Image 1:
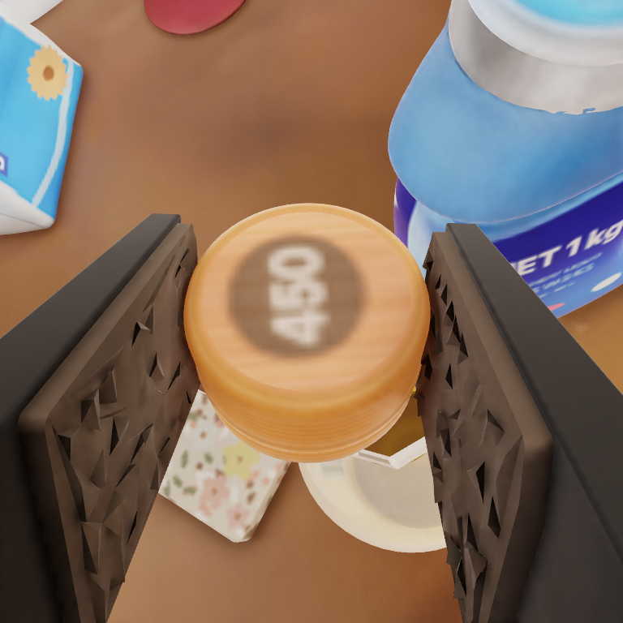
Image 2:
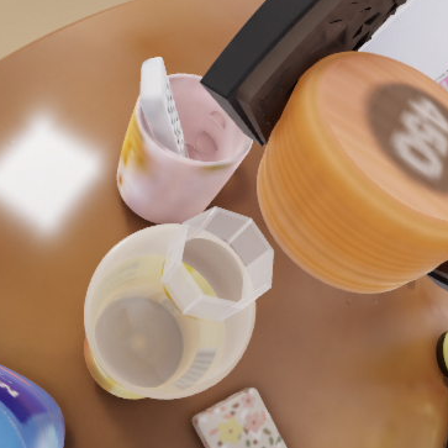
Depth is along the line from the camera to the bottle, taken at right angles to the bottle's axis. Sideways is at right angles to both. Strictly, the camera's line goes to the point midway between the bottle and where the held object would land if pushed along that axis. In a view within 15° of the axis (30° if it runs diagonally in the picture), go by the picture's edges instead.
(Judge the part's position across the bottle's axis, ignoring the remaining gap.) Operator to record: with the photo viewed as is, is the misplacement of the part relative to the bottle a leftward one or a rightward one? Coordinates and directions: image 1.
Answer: Leftward

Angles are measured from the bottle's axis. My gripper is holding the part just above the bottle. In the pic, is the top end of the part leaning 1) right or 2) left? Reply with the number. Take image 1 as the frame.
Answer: 1

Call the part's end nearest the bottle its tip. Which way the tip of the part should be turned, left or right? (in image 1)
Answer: It should be turned to the right.

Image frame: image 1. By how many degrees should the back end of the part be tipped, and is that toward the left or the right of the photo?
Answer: 11°, toward the left.

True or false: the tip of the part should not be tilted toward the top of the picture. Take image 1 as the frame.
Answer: False

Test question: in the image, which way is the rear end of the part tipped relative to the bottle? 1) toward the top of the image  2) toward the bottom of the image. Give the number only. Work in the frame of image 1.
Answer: 1
